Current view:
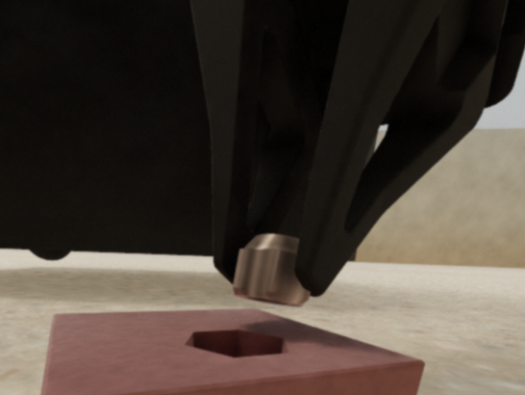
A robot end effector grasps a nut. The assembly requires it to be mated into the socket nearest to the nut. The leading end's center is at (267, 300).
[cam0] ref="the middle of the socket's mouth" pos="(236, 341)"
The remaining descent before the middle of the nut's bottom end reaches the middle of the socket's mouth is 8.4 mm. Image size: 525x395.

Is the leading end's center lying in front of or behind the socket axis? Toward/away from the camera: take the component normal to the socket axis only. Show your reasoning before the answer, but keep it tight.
Leading end at (267, 300), socket at (236, 341)
Gap along the axis ≈ 8.4 mm
Pushed straight in, it lands at (264, 331)
Its miss has a component of 11.6 px away from the viewer
Scale that way ≈ 0.87 px/mm
Offset = 11.6 / 0.87 = 13.3 mm
Answer: Behind
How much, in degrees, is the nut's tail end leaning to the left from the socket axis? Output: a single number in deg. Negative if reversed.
-6
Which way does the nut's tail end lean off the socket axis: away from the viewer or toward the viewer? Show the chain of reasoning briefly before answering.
If it were straight, the nut would be seen about 83° from end-on
It's seen about 94° from end-on
Its tail end leans 94 - 83 = 11° away from the viewer, so its leading end points toward the viewer
Answer: Away
